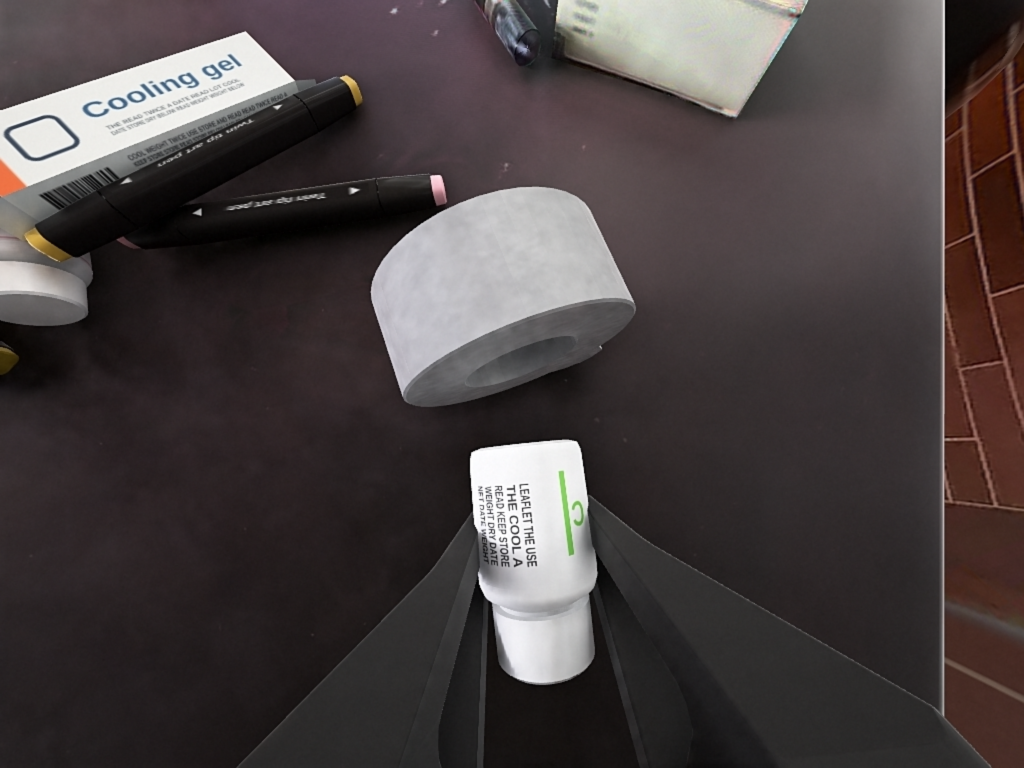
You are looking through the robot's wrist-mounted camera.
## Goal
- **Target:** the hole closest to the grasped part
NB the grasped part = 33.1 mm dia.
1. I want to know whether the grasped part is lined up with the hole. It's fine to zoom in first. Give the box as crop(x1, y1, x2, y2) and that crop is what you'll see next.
crop(260, 220, 770, 730)
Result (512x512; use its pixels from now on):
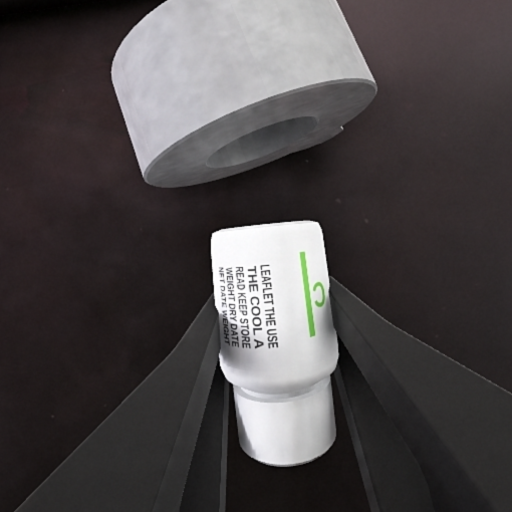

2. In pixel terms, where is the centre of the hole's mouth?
(262, 144)

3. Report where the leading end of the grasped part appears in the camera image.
(264, 225)

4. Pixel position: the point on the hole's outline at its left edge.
(207, 166)

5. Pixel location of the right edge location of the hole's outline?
(318, 122)

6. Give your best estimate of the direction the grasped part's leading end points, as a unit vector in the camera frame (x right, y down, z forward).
[-0.10, -0.97, 0.20]

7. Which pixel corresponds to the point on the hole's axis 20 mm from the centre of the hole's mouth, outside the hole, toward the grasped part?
(285, 201)

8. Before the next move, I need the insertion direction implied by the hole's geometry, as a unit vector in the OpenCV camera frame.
[-0.35, -0.92, 0.17]

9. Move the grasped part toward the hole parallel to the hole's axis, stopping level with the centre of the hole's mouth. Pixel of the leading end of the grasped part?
(236, 151)

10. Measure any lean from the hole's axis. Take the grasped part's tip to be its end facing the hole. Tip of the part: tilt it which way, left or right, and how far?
15° to the left

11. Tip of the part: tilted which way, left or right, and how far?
15° to the right

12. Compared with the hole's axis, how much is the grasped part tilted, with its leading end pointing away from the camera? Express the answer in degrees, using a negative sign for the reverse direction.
+2

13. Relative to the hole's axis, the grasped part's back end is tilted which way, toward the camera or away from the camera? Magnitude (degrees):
Toward, 2°

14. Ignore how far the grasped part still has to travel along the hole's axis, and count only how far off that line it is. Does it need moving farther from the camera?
Yes.

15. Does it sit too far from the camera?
No.
